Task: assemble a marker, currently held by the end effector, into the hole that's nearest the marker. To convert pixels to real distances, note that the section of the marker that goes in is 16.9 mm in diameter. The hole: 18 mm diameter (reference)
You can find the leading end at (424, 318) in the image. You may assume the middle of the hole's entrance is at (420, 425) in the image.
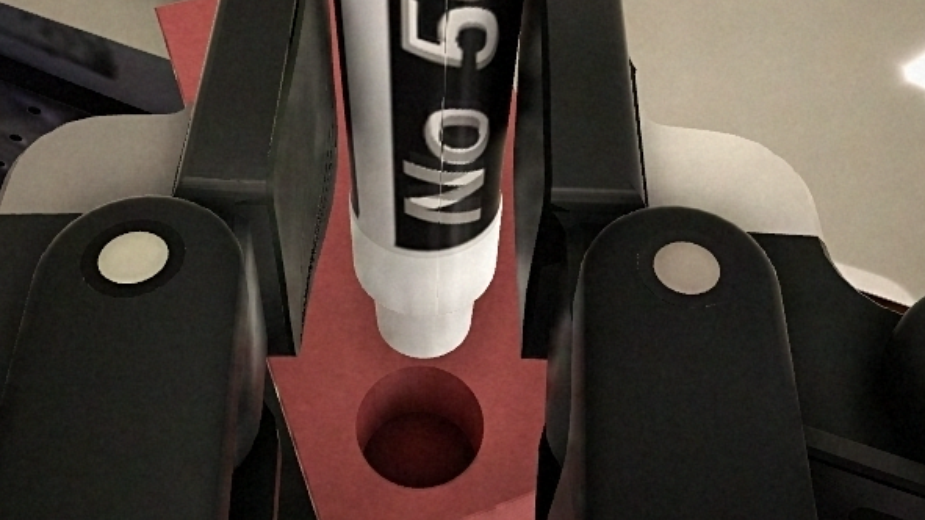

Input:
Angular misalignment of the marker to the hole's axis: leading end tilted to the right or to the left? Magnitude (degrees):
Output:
right, 0.3 deg
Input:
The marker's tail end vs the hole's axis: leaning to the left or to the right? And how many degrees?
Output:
left, 0.3 deg
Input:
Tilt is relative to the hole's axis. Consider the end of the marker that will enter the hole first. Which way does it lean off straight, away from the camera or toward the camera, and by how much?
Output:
Toward the camera, 9.0°
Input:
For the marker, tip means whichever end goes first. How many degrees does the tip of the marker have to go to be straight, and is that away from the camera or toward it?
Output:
9.0°, away from the camera
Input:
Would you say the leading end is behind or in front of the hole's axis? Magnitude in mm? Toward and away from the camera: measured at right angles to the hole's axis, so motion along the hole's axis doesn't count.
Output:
behind, 8 mm
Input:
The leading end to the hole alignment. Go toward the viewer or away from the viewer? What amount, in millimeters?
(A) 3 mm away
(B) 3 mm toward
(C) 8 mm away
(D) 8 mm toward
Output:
D
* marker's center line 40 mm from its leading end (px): (427, 85)
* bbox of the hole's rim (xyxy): [356, 365, 483, 488]
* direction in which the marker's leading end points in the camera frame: [-0.04, 0.63, 0.78]
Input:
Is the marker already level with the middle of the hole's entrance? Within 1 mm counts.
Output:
no
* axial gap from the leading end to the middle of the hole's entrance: 19 mm
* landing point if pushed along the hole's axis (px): (422, 375)
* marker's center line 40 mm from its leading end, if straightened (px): (429, 134)
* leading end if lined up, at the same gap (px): (421, 372)
